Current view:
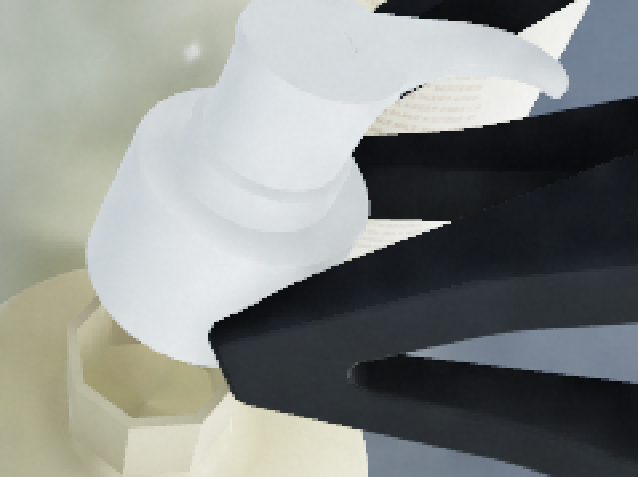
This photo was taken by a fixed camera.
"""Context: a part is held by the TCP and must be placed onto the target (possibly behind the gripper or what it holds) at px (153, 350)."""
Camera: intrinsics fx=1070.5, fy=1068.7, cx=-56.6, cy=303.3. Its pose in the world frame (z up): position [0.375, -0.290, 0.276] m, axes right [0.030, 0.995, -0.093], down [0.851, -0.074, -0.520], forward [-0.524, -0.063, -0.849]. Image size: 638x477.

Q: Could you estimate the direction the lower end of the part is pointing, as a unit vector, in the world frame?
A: [0.06, -0.24, -0.97]

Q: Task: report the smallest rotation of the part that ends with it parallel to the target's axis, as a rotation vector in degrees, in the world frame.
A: [14, 3, 0]

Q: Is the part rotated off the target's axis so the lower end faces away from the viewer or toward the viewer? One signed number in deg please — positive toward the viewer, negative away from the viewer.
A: 7

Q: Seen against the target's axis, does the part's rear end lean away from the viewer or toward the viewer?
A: Away

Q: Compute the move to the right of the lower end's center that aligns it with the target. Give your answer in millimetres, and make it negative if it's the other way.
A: -3.6

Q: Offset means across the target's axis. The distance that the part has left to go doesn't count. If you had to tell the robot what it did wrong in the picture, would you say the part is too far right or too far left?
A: I'd say it's too far right.

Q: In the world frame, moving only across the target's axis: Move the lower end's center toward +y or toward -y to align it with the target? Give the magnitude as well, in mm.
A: -y, 6.0 mm

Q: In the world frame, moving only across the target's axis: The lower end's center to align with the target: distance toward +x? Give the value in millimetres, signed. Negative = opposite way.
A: 7.7

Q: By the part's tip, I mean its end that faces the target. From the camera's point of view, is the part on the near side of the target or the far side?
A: The far side.

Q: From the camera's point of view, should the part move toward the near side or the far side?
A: Toward the near side.

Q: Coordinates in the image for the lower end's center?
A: [194, 272]

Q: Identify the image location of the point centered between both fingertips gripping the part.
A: [215, 261]

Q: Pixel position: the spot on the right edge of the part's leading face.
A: [302, 305]

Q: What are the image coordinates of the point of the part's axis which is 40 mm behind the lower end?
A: [327, 39]

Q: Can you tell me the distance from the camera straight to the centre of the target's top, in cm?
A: 14.6 cm

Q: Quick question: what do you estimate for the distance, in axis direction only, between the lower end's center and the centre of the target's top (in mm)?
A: 6.6 mm

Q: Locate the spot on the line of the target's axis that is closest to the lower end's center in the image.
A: [157, 325]

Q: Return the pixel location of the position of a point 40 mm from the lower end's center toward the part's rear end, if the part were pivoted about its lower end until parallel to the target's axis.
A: [237, 56]

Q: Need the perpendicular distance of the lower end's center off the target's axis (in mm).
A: 9.7 mm
